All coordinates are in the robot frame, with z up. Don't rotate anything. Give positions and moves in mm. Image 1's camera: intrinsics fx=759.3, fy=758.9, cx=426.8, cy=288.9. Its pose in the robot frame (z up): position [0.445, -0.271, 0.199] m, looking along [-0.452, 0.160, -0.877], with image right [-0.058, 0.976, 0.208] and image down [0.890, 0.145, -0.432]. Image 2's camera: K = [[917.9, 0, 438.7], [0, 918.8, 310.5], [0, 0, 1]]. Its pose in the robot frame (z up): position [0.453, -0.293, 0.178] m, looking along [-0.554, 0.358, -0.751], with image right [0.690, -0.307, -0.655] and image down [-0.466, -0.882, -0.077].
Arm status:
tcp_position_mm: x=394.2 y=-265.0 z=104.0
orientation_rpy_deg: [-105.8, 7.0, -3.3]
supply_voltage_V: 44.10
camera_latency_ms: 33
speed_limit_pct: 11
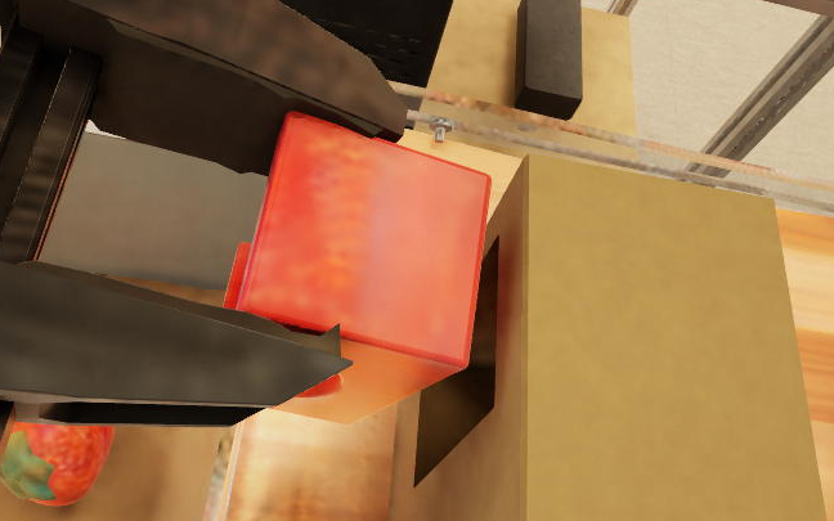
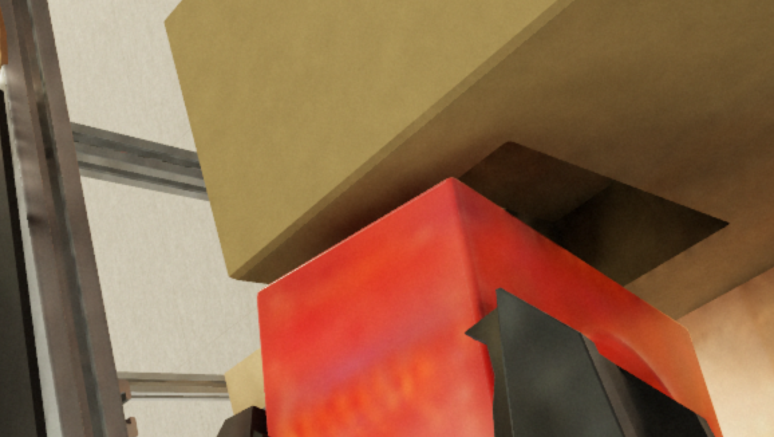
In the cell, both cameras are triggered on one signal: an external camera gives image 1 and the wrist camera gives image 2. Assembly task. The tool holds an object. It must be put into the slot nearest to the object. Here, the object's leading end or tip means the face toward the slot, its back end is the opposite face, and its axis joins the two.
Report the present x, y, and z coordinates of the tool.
x=394.2 y=-265.0 z=104.0
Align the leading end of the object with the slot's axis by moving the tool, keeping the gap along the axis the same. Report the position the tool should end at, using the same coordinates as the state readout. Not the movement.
x=397.5 y=-265.0 z=87.8
